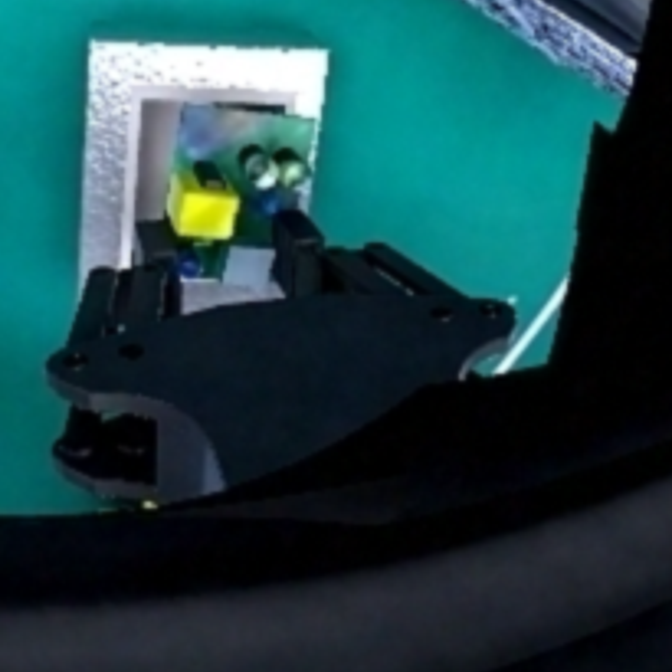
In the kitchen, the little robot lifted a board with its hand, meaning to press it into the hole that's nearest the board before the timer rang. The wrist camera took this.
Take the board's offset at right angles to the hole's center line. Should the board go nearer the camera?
No

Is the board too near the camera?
Yes

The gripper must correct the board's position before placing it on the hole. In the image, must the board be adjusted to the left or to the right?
To the left

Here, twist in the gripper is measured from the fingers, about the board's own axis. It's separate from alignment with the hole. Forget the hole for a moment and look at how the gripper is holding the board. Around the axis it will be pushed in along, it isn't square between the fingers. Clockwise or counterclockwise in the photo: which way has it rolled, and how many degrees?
clockwise, 10 degrees

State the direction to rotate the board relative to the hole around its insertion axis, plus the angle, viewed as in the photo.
counterclockwise, 6°

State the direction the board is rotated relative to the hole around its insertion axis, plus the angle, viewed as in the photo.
clockwise, 6°

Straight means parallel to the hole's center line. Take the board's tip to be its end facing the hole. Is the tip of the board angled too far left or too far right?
Too far left

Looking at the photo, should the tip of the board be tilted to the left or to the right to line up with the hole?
To the right.

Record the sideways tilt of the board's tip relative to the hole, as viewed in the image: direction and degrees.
Left, 5°
